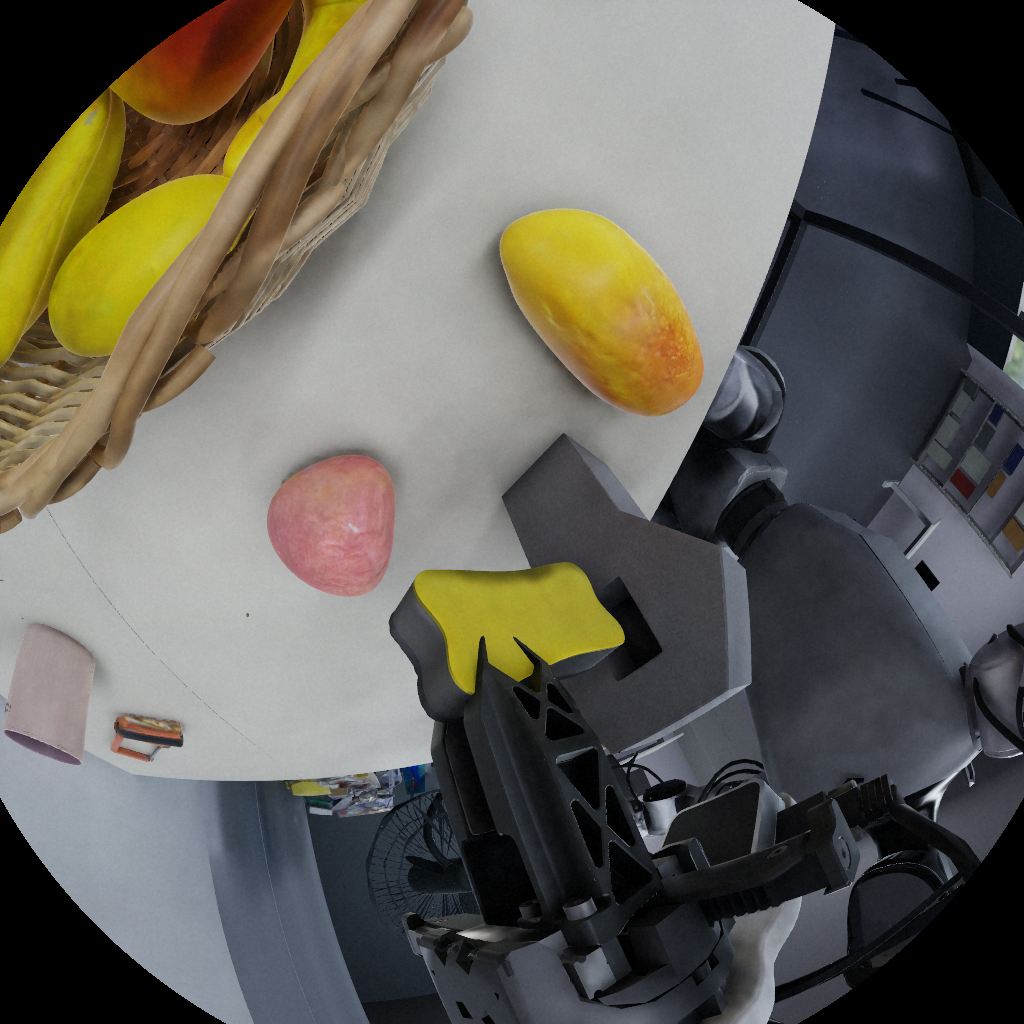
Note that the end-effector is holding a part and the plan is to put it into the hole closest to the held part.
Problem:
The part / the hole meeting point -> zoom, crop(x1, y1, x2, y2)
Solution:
crop(350, 430, 710, 790)
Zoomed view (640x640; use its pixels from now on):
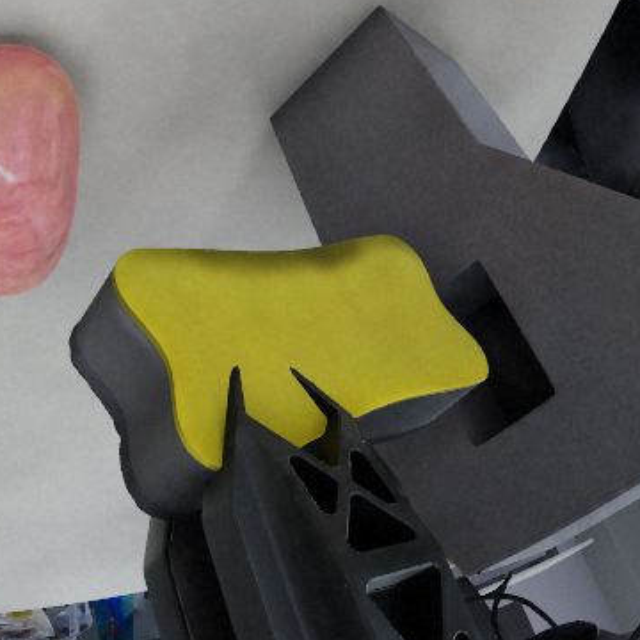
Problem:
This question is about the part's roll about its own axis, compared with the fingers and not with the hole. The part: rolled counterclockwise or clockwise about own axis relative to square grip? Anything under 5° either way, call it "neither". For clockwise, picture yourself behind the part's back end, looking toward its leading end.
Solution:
neither
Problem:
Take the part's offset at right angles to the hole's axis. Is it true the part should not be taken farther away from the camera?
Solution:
Yes
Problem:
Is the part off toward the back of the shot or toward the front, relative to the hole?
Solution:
Toward the back
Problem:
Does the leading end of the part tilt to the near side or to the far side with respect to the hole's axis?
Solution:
far side
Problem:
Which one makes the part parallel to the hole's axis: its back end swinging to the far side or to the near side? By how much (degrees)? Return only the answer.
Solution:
2° to the far side
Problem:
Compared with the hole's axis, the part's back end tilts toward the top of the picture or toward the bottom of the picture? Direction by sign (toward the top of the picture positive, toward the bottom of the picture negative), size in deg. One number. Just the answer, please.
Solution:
-15
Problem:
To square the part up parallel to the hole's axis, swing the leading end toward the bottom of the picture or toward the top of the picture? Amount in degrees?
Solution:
15° down
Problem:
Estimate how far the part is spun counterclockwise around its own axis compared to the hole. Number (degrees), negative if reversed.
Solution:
+1
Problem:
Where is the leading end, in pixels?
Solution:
(418, 329)
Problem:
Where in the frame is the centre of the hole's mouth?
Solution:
(477, 351)
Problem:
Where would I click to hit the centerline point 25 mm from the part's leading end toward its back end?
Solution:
(337, 348)
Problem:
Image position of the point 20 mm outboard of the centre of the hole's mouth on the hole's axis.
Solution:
(427, 342)
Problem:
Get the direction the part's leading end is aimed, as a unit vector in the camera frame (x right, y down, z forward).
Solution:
[0.70, 0.05, 0.71]
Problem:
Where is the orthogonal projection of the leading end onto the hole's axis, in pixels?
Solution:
(432, 343)
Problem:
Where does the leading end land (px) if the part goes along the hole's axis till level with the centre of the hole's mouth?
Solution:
(463, 338)
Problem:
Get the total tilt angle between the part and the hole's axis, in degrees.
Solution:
15
